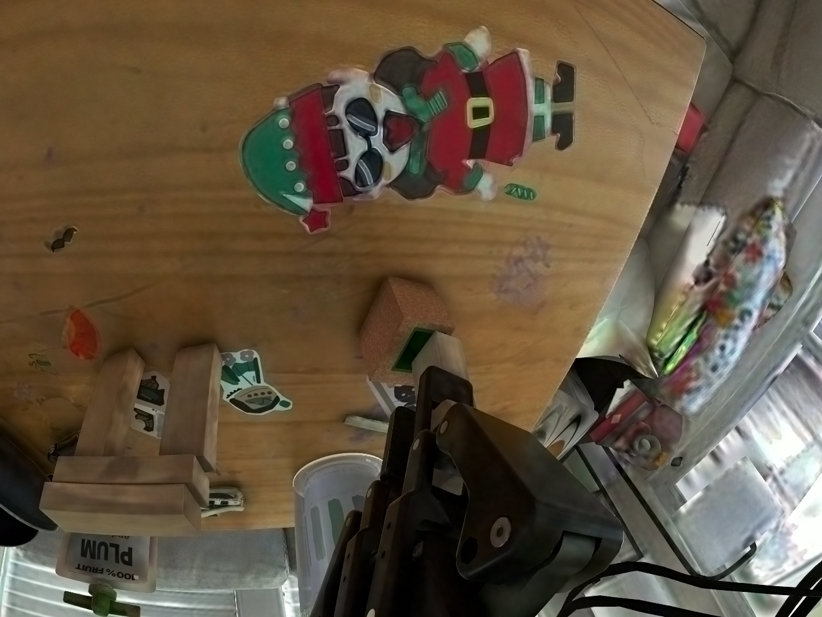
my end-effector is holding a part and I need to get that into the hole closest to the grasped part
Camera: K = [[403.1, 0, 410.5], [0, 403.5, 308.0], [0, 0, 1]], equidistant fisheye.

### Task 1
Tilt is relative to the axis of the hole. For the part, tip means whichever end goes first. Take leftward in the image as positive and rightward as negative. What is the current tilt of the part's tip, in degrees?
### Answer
-10°
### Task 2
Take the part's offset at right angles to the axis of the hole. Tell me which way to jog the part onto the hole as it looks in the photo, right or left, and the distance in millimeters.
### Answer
Left, 8.0 millimeters
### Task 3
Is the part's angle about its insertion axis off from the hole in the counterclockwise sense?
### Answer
No.
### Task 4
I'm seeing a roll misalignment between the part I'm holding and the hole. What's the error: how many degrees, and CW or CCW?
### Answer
3° CW
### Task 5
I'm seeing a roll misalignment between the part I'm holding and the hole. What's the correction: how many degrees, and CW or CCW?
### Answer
3° CCW
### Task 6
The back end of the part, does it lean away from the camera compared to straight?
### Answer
No
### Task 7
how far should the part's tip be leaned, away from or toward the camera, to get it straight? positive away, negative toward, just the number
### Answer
-5°
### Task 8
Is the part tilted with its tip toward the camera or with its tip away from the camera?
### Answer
It's tilted 5° with its tip away from the camera.
